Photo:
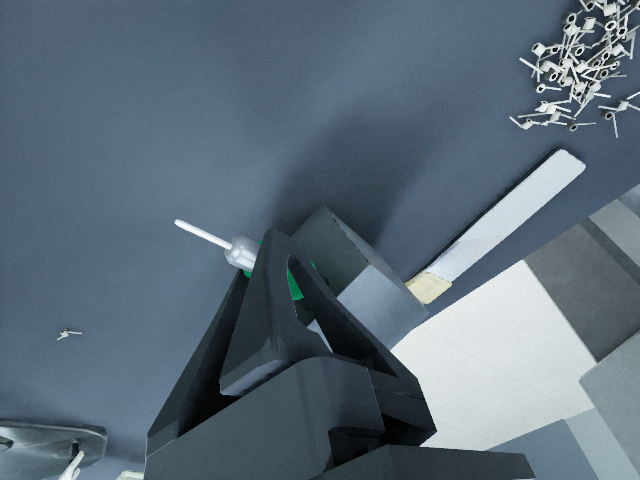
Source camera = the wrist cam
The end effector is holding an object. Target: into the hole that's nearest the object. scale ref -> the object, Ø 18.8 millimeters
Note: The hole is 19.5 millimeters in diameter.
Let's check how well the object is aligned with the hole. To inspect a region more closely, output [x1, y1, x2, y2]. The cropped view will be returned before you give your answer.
[140, 110, 390, 360]
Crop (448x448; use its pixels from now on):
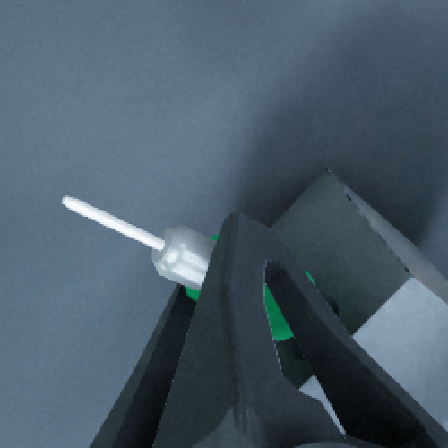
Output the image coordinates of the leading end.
x=292, y=306
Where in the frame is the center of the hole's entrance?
x=309, y=325
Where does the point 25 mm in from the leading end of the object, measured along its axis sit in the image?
x=213, y=269
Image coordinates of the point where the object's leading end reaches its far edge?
x=274, y=294
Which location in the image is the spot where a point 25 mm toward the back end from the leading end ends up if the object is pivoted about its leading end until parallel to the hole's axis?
x=218, y=257
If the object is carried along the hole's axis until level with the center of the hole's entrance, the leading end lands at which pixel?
x=317, y=323
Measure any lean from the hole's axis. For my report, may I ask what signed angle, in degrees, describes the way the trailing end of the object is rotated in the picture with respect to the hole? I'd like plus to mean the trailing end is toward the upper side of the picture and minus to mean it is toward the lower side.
-7°
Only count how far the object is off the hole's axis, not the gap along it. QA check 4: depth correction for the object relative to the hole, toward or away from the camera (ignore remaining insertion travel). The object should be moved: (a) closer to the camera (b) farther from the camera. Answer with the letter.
b
